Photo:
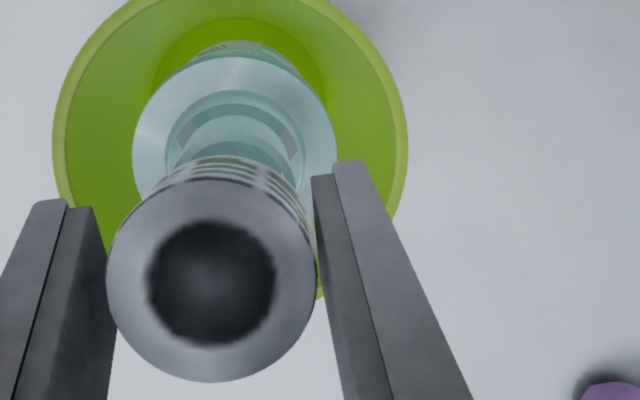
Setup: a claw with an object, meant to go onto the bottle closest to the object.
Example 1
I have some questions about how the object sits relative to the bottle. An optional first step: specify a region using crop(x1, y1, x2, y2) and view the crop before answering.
crop(30, 40, 390, 400)
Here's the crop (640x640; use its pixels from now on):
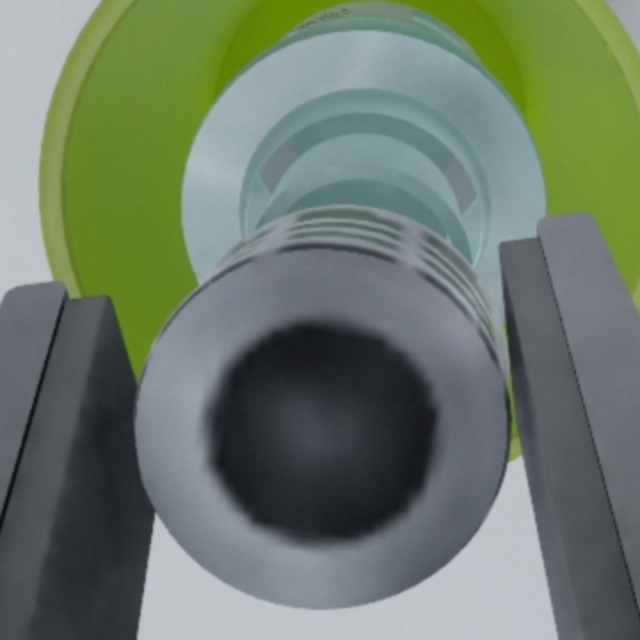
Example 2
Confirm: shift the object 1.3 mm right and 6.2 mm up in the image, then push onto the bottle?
No. Tilt the object's back end 6.2 deg down in the image, pivoting on its leading end. Then make that move, and slide it straight on.
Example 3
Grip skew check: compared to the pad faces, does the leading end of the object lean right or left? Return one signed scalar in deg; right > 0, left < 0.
+0.9
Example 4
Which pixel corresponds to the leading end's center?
(345, 367)
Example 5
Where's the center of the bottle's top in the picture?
(360, 275)
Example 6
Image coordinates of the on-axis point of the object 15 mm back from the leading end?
(332, 406)
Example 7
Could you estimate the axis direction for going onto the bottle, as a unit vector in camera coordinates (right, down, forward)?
[-0.10, -0.23, 0.97]
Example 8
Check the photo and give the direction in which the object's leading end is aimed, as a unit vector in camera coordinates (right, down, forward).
[-0.06, -0.13, 0.99]
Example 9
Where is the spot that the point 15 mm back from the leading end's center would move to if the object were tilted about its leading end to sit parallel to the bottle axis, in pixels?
(339, 427)
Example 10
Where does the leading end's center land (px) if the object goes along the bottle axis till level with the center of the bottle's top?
(347, 342)
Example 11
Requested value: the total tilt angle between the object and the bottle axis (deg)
6.5
